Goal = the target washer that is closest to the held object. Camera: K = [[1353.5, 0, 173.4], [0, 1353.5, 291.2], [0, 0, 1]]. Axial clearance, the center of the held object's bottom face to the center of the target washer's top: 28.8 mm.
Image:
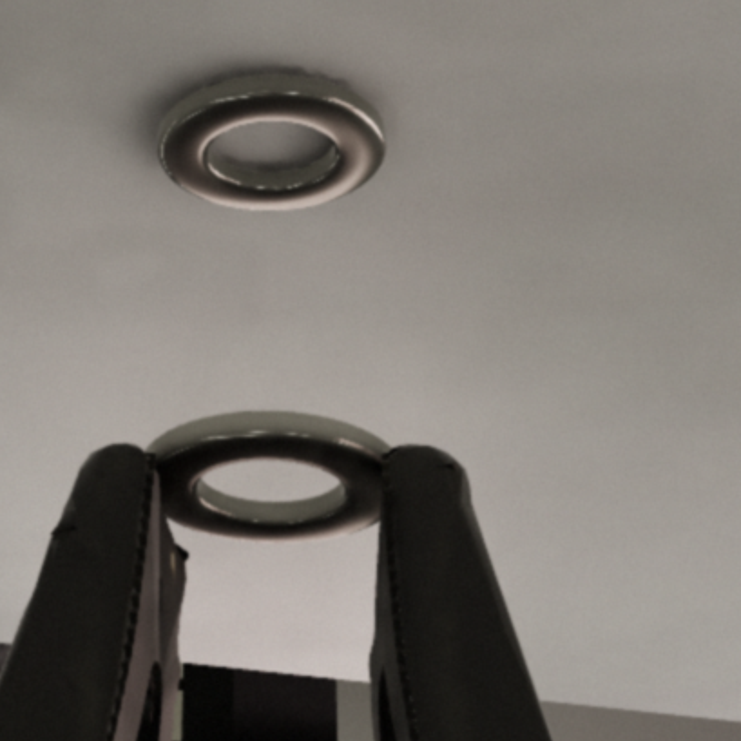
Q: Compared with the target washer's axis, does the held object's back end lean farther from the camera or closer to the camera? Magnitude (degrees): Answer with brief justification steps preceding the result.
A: If it were straight, the held object would be seen about 72° from end-on
It's seen about 65° from end-on
Its back end leans 72 - 65 = 7° closer to the camera, so its leading end points farther from the camera
Final answer: 7° closer
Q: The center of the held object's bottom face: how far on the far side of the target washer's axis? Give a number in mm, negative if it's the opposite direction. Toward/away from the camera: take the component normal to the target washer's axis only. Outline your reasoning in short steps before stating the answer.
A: Leading end at [270, 470], target washer at [271, 158]
Gap along the axis ≈ 28.8 mm
Pushed straight on, it lands at [268, 141]
Its miss has a component of 16.7 px closer to the camera
Scale that way ≈ 6.18 px/mm
Offset = 16.7 / 6.18 = 2.7 mm
Final answer: -2.7
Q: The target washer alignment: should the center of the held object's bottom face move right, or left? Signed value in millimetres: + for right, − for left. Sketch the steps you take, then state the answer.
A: Leading end at [270, 470], target washer at [271, 158]
Gap along the axis ≈ 28.8 mm
Pushed straight on, it lands at [268, 141]
Its miss has a component of 3.1 px left
Scale that way ≈ 11.82 px/mm
Offset = 3.1 / 11.82 = 0.3 mm
Final answer: +0.3
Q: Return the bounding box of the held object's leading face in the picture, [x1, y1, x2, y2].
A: [140, 409, 403, 522]
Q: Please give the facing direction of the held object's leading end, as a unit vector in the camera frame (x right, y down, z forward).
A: [0.05, -0.84, 0.54]
